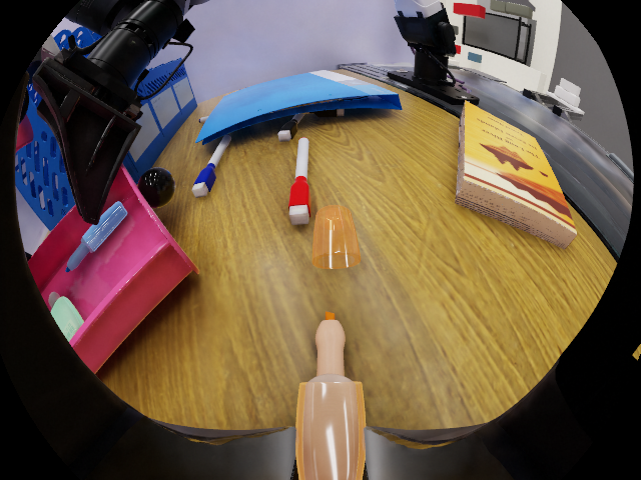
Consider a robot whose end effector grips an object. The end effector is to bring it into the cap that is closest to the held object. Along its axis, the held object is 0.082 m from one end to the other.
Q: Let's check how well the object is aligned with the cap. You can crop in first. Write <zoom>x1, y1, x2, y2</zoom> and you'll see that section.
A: <zoom>280, 230, 460, 410</zoom>
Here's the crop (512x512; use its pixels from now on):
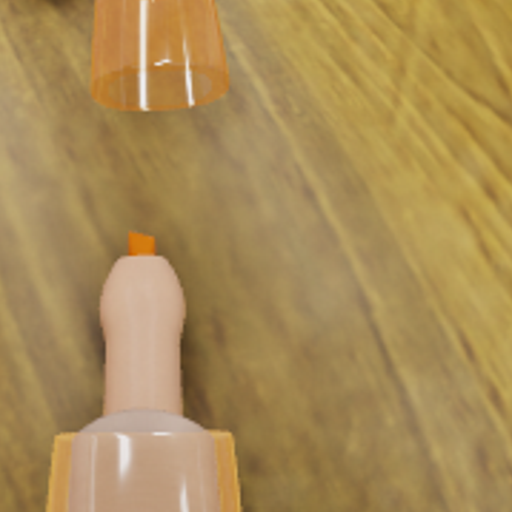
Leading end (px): (141, 232)
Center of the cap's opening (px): (159, 88)
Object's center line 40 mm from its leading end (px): (143, 480)
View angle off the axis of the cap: 56°
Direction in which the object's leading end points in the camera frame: [0.01, -0.76, 0.66]
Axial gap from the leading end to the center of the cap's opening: 26 mm
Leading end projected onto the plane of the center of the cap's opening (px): (136, 97)
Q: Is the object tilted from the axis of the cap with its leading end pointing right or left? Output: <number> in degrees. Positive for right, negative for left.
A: 1
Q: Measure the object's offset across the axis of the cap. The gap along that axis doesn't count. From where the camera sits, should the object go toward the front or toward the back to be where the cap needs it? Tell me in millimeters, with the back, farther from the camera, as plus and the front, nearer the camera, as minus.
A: -2 mm
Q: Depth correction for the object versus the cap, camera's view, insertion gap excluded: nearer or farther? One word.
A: nearer
